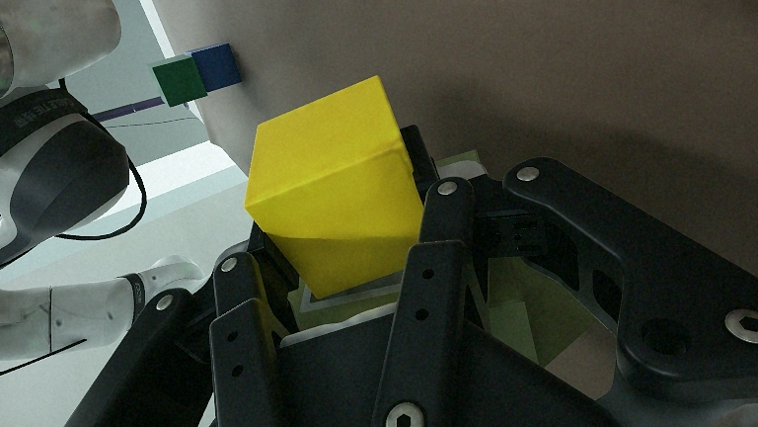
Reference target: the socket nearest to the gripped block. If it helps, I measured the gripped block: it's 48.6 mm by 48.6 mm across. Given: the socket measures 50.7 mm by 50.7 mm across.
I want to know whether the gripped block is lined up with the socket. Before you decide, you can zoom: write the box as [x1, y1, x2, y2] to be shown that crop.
[220, 60, 490, 330]
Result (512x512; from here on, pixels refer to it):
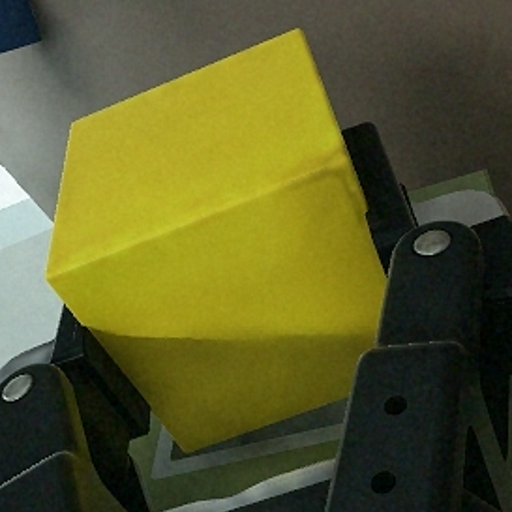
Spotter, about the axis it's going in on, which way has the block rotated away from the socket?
Counterclockwise
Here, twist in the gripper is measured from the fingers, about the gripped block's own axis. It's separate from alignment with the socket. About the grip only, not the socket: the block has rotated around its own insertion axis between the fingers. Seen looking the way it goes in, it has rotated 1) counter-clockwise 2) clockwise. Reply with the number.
1
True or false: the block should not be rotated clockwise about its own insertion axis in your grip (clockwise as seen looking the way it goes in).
False
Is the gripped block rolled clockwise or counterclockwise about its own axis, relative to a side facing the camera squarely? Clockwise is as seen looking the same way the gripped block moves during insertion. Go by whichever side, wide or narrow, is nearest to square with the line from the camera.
Clockwise
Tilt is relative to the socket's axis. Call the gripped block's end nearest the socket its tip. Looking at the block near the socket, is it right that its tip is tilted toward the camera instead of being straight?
No
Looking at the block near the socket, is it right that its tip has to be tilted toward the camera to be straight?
Yes
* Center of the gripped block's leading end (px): (287, 325)
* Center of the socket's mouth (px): (294, 342)
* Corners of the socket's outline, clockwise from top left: (202, 297), (400, 241), (421, 405), (169, 462)
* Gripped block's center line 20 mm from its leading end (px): (251, 257)
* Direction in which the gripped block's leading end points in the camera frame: [0.34, 0.68, 0.65]
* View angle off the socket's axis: 51.0°
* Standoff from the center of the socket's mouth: 5.3 mm
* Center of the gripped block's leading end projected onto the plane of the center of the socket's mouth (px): (296, 343)
